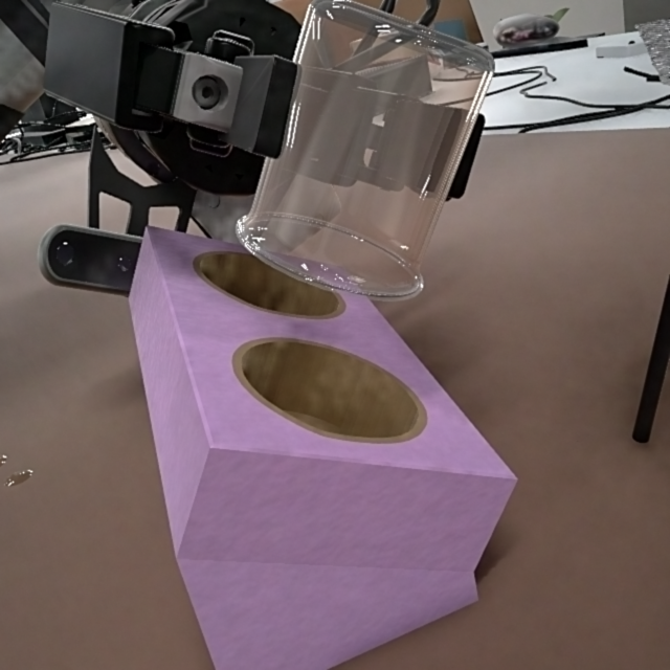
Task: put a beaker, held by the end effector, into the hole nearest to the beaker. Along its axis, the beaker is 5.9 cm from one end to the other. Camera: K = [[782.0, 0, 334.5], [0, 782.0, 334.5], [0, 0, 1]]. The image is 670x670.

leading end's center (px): [329, 258]
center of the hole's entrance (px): [330, 386]
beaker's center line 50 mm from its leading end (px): [395, 60]
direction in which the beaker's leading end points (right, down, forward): [-0.31, 0.87, 0.39]
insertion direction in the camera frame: [-0.31, 0.88, 0.35]
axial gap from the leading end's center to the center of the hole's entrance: 34.1 mm
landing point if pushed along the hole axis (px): [290, 374]
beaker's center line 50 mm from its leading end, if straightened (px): [395, 59]
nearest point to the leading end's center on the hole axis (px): [371, 271]

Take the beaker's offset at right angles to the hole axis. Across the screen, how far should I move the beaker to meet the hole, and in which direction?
11.4 mm to the right

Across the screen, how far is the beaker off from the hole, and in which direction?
11.4 mm to the left

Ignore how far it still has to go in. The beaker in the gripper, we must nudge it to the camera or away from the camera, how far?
Away from the camera, 1.3 mm.

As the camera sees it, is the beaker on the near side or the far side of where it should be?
the near side

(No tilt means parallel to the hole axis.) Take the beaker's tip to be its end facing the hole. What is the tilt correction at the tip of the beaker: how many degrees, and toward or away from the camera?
2° toward the camera

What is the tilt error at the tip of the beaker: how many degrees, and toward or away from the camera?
2° away from the camera
